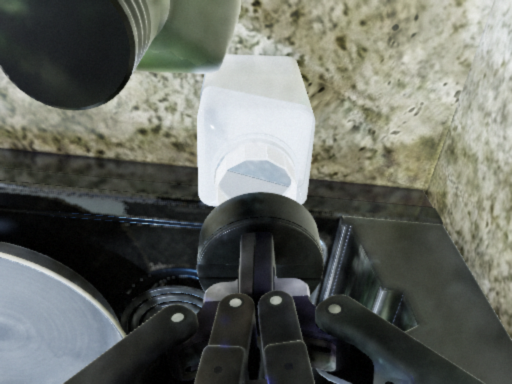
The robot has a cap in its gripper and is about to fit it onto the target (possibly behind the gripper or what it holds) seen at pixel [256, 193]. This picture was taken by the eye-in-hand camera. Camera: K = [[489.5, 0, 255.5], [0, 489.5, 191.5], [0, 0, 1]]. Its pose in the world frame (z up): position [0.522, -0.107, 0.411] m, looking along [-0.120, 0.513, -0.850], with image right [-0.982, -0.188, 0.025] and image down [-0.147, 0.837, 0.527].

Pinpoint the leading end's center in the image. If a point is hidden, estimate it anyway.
(258, 239)

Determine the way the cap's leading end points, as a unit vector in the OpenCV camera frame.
[-0.04, -0.58, 0.82]

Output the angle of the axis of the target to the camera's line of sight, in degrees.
32.0 deg

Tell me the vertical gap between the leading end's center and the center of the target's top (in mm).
63.4 mm

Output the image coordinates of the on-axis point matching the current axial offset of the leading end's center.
(259, 263)

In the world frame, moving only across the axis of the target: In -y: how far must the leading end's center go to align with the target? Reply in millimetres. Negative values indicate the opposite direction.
-14.2

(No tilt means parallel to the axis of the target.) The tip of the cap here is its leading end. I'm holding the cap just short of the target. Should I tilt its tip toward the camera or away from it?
Away from the camera.

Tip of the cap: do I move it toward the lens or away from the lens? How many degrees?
Away from the lens, 3.5°

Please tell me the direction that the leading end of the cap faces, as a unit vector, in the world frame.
[0.02, -0.06, -1.00]

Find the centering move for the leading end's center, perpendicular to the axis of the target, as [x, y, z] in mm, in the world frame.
[-3.0, 14.2, 0.0]

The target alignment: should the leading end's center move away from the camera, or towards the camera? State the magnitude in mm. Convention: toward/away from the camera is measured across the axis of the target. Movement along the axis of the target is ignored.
away, 14.5 mm

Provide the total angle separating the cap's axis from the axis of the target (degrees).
3.6 deg
